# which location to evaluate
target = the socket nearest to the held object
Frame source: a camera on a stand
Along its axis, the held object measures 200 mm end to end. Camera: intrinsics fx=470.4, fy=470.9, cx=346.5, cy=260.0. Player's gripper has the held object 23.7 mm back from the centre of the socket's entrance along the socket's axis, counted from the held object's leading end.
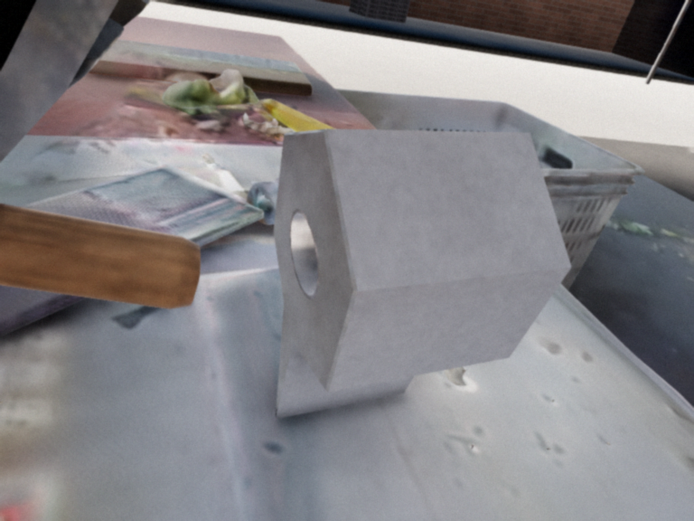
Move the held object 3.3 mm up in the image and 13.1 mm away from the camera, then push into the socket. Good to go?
Not yet. That move goes the wrong way. Tilt the held object's back end 15° down in the image and 4° away from the camera, pivoting on its leading end. Shift the held object 3.3 mm up in the image and 13.1 mm toward the camera. Then slide it straight in.
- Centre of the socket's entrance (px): (303, 253)
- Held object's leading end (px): (198, 275)
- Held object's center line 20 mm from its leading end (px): (110, 261)
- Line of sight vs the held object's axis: 82°
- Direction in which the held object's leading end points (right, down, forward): [0.89, 0.18, 0.41]
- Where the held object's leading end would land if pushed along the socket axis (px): (291, 267)
